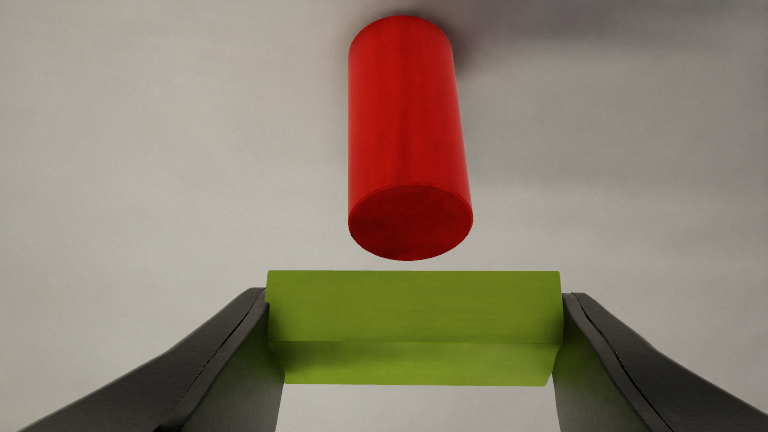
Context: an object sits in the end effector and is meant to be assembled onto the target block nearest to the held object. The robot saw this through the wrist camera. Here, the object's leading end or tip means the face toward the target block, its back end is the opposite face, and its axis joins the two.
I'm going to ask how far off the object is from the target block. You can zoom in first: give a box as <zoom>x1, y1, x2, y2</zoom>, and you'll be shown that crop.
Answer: <zoom>220, 52, 600, 432</zoom>
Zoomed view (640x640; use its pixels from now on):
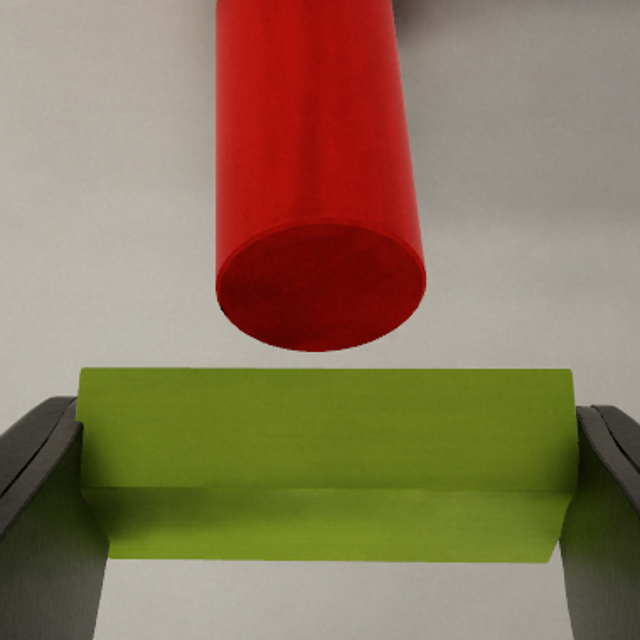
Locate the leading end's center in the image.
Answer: [325, 413]
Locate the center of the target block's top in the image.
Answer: [321, 291]
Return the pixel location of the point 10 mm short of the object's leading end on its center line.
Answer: [325, 500]
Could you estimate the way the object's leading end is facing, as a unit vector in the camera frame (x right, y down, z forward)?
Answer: [0.02, -0.89, 0.46]
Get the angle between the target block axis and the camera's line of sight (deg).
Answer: 51°
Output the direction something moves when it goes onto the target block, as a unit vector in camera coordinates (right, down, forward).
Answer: [-0.03, -0.77, 0.64]
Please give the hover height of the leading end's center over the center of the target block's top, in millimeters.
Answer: 15.3 mm
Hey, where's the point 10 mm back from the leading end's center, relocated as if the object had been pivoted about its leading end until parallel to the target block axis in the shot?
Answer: [330, 492]
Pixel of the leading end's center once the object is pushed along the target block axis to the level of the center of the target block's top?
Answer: [319, 304]
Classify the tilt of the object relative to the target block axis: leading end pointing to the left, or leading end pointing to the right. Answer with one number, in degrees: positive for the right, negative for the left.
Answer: 4
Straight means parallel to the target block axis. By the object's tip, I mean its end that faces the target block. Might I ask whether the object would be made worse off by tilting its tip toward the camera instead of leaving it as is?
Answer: Yes
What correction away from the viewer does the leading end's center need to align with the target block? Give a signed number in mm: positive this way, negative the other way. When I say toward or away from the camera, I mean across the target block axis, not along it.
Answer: -2.4
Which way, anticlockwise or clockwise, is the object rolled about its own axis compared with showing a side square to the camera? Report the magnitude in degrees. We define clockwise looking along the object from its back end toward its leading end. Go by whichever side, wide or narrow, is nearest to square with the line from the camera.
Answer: anticlockwise, 1°
